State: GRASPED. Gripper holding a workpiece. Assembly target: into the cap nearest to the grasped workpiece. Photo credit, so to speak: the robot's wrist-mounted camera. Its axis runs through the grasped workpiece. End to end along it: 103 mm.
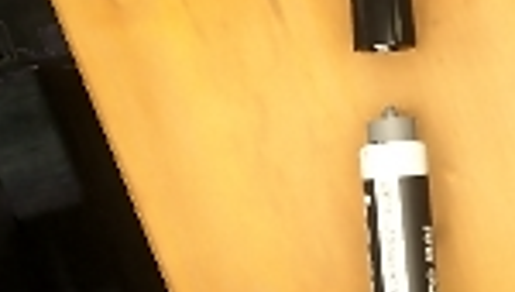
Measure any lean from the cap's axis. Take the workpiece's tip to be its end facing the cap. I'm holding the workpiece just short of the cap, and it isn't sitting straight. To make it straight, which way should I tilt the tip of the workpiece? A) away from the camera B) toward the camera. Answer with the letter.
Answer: B

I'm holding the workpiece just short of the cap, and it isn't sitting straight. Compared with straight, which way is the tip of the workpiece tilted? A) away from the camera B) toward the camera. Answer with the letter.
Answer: A

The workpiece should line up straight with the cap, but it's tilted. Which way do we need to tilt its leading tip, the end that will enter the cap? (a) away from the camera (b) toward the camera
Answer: b
